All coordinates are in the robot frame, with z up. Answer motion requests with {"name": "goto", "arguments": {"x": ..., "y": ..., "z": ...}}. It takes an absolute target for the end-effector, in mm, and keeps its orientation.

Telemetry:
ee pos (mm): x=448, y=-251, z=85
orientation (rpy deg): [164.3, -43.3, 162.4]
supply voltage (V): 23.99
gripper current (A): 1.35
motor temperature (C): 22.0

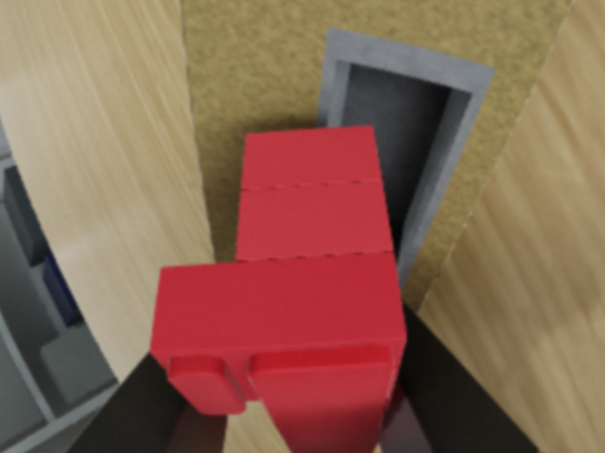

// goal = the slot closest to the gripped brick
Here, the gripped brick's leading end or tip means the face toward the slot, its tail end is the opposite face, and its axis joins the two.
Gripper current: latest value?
1.35 A
